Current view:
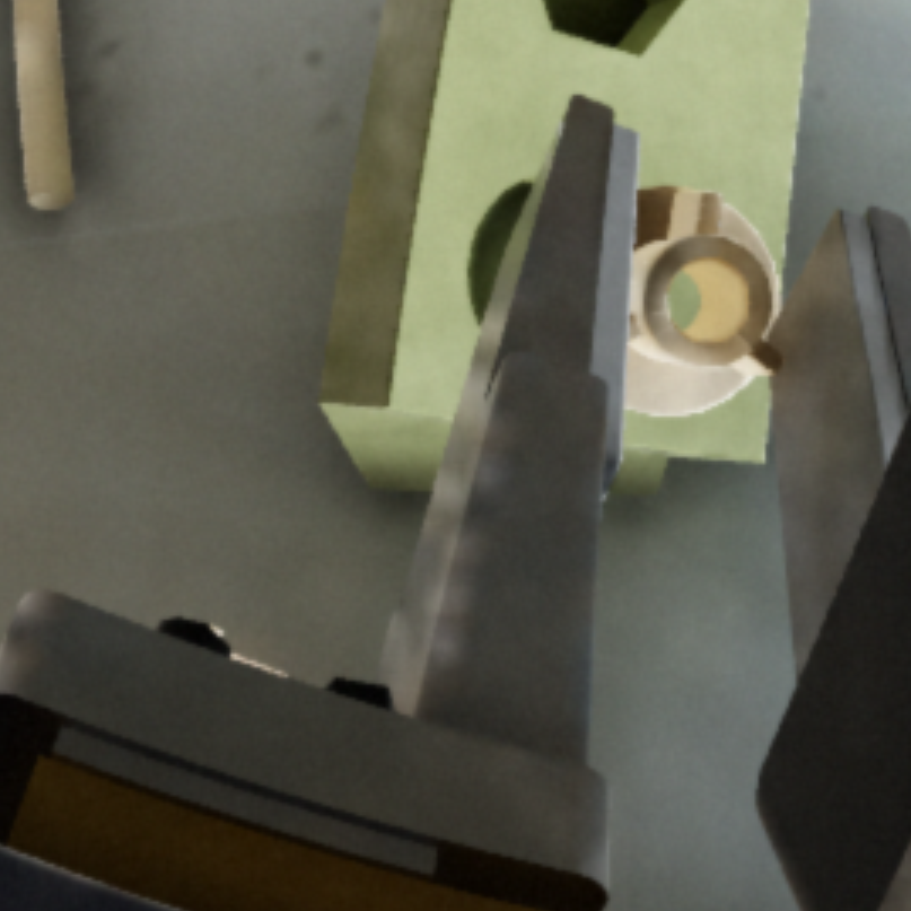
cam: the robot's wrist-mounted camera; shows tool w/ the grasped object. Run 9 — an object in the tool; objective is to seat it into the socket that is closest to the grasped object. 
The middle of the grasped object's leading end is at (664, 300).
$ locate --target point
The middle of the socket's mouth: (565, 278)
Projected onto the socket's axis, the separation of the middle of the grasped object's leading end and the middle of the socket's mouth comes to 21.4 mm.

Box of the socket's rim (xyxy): [468, 171, 656, 385]
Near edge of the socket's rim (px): (468, 286)

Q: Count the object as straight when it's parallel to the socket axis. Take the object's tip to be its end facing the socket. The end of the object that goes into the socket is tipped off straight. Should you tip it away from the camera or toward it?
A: toward
